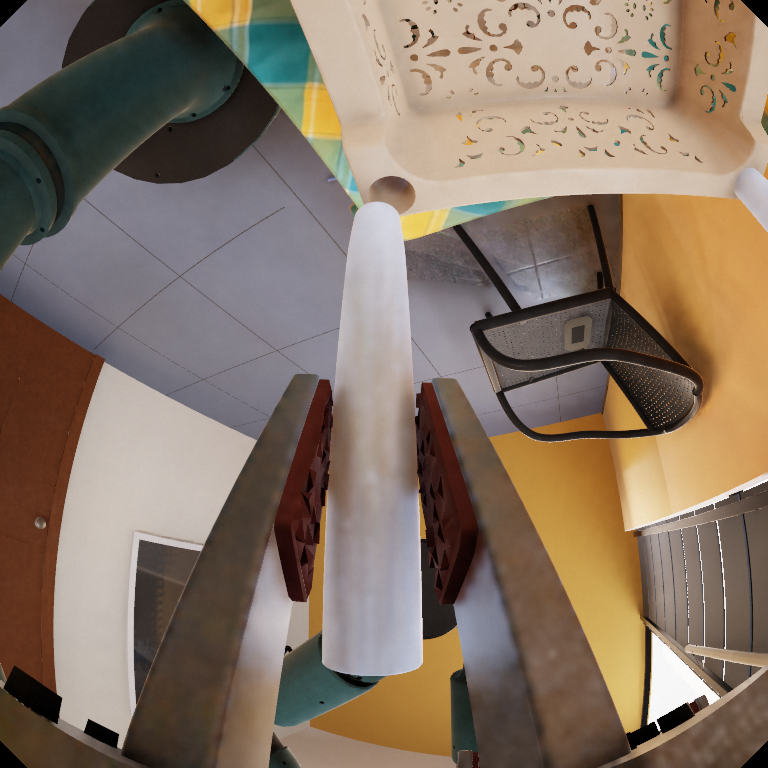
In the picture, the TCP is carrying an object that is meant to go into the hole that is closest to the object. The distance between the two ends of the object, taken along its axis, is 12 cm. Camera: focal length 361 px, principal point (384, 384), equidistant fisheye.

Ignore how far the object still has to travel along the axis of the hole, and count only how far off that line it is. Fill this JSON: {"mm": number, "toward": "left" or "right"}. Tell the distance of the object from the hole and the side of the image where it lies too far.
{"mm": 4.8, "toward": "left"}
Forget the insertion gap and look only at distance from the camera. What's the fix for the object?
Move it toward the camera.
